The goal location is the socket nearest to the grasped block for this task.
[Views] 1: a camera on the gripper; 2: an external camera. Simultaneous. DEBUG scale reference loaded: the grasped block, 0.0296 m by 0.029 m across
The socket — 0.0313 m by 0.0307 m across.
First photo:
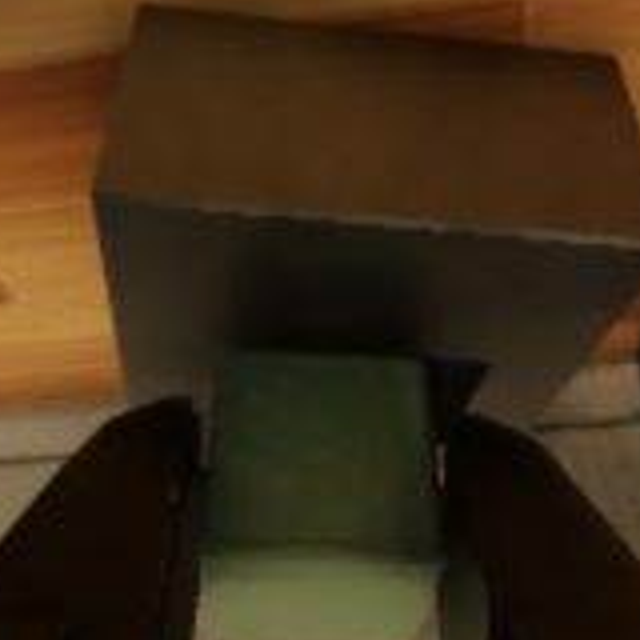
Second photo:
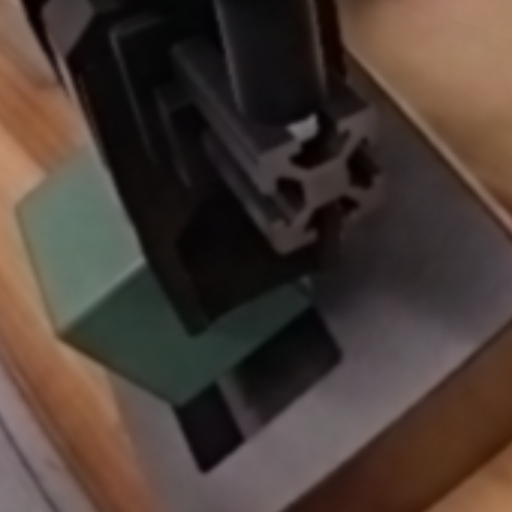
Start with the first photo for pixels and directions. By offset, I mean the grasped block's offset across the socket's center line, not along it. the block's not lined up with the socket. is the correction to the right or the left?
to the right
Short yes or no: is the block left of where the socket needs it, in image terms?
Yes
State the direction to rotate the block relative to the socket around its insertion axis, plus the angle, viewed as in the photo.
clockwise, 3°
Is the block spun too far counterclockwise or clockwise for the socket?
Counterclockwise
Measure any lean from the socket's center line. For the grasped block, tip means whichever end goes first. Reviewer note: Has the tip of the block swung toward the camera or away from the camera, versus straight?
The tip has swung 9° away from the camera.
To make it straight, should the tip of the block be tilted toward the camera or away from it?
The tip should be tilted 9° toward the camera.
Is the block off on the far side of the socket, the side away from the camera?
No
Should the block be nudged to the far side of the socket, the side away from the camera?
Yes
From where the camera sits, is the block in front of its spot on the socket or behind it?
in front
